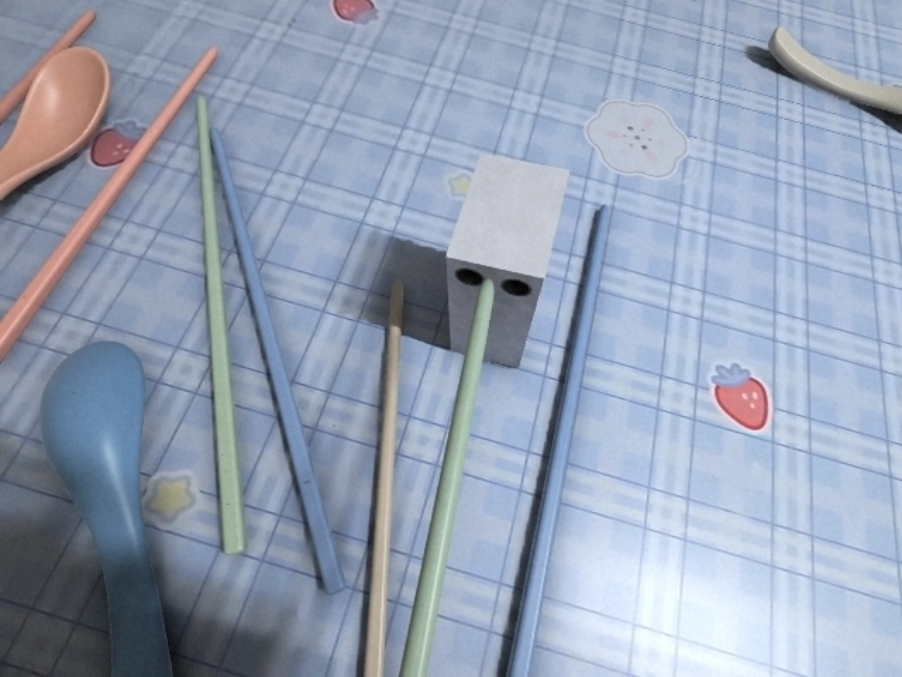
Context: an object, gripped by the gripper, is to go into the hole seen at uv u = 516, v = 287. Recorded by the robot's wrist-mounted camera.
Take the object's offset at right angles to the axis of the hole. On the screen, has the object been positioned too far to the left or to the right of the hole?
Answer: It has been positioned too far to the left.

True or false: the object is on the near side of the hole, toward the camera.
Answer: True

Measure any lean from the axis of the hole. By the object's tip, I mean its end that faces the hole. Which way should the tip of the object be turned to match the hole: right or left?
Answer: Right

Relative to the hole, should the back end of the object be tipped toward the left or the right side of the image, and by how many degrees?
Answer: Toward the left side, 4 degrees

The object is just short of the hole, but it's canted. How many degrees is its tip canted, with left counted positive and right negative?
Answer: +4°
